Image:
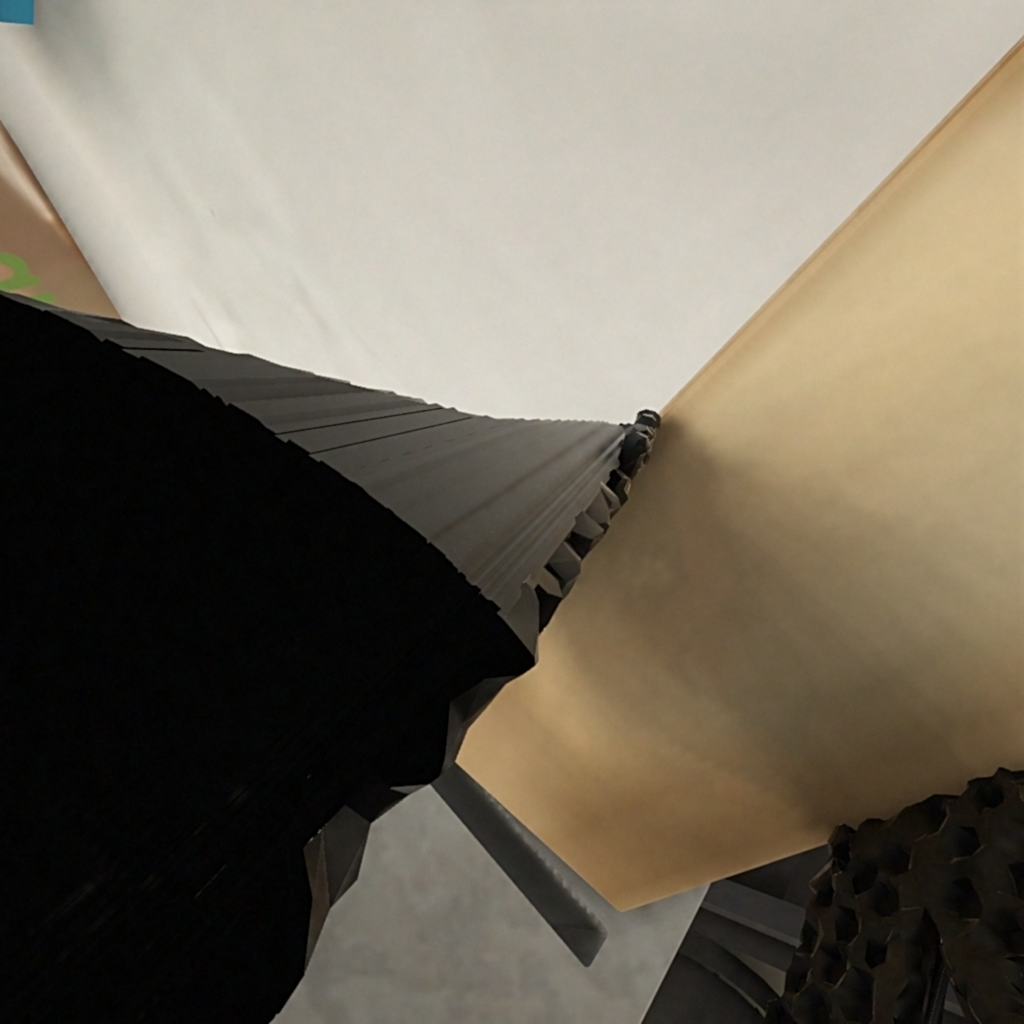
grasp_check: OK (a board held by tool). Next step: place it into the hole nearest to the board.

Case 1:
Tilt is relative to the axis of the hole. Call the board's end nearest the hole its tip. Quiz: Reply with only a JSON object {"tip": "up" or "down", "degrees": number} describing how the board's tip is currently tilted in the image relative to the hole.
{"tip": "down", "degrees": 11}

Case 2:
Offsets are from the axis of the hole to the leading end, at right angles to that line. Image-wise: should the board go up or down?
Down

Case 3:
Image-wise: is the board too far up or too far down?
Too far up

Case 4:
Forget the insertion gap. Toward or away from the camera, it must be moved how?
Away from the camera

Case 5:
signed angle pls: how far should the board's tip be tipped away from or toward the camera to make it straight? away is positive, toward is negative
+10°

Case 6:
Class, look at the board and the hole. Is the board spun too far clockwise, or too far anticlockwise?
anticlockwise
